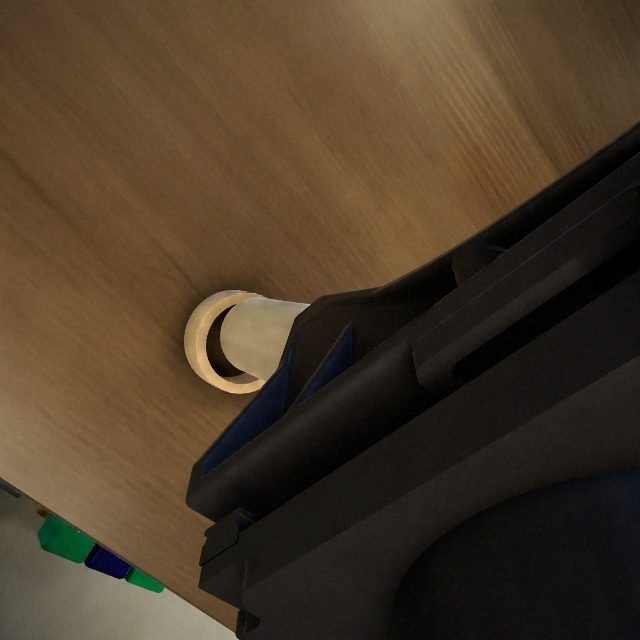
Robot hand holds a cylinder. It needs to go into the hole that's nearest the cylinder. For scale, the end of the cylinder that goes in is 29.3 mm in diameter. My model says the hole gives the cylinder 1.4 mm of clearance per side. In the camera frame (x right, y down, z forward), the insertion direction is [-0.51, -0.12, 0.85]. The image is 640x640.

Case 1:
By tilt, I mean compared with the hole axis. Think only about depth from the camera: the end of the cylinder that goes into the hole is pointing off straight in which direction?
Away from the camera
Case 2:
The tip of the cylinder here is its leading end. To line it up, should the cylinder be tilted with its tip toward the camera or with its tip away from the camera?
Tilt it 4.6° with its tip toward the camera.
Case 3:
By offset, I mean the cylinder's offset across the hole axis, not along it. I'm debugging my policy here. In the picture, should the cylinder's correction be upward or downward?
Downward
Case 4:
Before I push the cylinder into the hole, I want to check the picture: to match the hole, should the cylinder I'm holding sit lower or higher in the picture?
lower
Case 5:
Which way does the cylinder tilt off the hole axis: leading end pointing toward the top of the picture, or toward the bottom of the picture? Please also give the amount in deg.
0.2 deg down
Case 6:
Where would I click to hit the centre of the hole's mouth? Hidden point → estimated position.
(245, 343)
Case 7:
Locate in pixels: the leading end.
(256, 335)
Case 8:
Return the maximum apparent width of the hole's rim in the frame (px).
82
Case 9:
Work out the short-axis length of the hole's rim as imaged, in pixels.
74
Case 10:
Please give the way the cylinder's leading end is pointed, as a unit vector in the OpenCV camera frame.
[-0.44, -0.09, 0.89]
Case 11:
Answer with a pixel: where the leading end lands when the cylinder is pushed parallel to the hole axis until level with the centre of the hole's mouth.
(248, 332)
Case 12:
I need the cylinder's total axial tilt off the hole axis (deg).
4.6
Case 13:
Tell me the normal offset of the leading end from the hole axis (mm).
4
